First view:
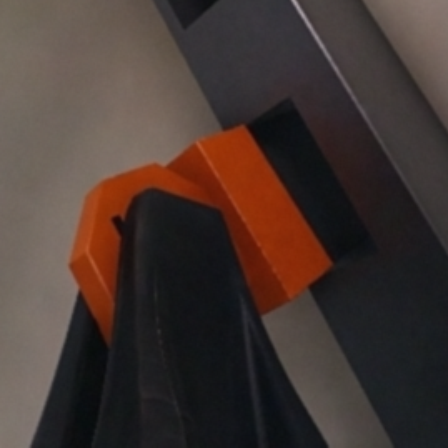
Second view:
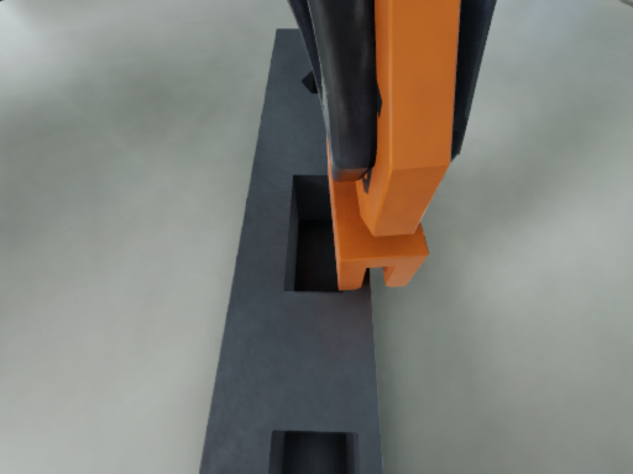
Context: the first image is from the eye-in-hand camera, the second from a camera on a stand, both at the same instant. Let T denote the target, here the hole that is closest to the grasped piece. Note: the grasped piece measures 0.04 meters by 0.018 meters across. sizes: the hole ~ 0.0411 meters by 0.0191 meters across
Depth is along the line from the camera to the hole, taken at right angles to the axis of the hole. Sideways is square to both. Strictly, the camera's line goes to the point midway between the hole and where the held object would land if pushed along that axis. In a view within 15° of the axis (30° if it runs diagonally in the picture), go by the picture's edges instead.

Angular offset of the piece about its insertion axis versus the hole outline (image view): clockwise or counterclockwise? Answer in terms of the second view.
counterclockwise
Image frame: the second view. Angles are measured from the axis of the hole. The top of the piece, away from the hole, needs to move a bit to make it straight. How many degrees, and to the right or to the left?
3° to the right
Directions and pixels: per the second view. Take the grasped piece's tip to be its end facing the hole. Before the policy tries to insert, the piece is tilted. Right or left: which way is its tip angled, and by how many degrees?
Right, 3 degrees
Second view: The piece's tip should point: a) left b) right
a
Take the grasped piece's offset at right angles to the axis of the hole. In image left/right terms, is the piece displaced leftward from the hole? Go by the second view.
No
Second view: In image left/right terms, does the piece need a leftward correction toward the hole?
Yes
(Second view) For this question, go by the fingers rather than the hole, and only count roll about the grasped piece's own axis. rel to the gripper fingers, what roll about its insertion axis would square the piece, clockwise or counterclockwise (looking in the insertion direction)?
clockwise
